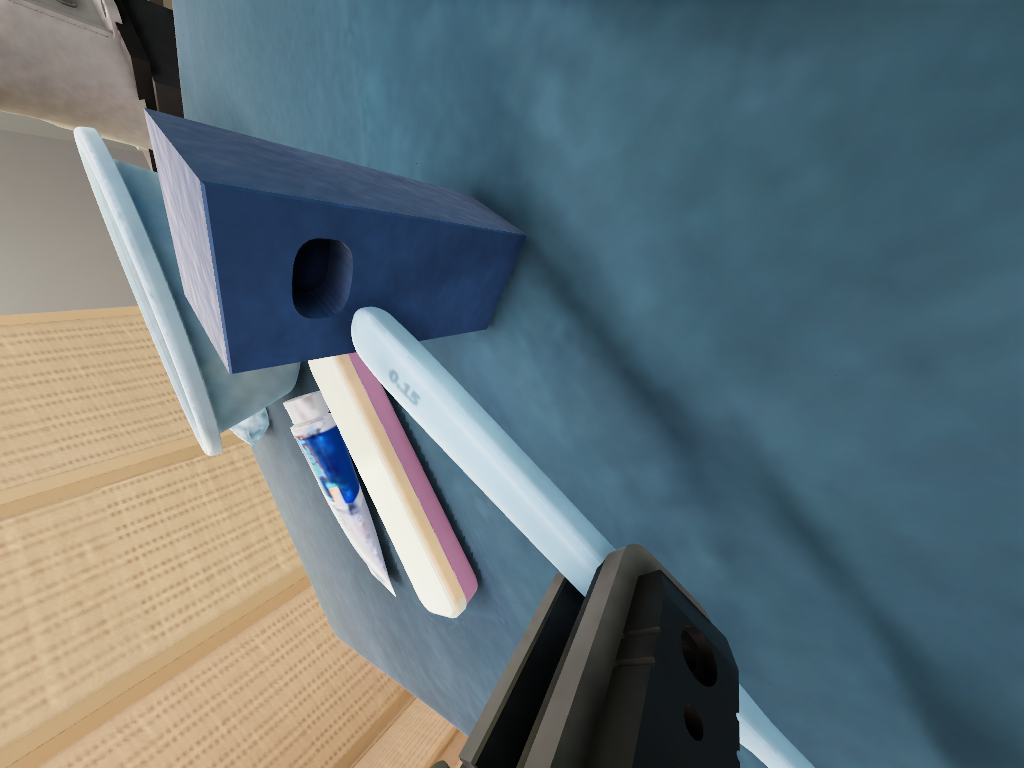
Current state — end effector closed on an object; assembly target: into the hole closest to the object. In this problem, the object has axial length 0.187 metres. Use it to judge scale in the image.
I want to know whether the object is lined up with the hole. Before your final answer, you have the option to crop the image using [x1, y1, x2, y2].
[250, 200, 540, 490]
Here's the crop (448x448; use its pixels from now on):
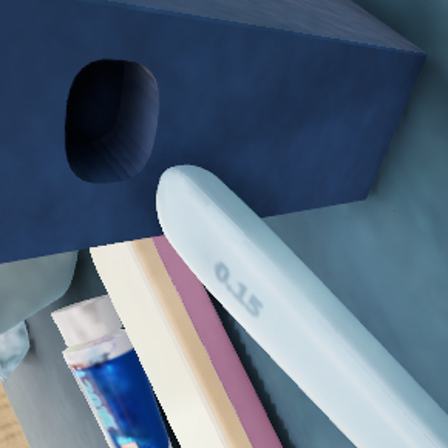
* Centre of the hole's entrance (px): [114, 126]
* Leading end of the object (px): [164, 178]
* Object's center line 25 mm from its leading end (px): [267, 290]
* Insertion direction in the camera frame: [-0.67, -0.65, 0.35]
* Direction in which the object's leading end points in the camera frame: [-0.69, -0.71, 0.14]
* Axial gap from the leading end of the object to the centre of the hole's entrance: 4.3 mm
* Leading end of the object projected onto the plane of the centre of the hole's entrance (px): [151, 163]
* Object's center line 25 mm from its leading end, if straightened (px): [253, 279]
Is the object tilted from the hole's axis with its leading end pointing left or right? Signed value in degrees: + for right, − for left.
-1.3
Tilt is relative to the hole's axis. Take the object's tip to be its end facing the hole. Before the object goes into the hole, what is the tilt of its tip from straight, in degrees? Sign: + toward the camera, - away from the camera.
+12.9°
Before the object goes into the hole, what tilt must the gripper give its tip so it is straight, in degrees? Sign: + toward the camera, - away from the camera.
-12.9°
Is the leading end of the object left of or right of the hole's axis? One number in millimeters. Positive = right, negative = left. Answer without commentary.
0.6
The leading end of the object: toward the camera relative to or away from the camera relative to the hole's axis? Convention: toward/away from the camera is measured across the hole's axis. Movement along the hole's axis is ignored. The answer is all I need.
Away
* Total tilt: 13.0°
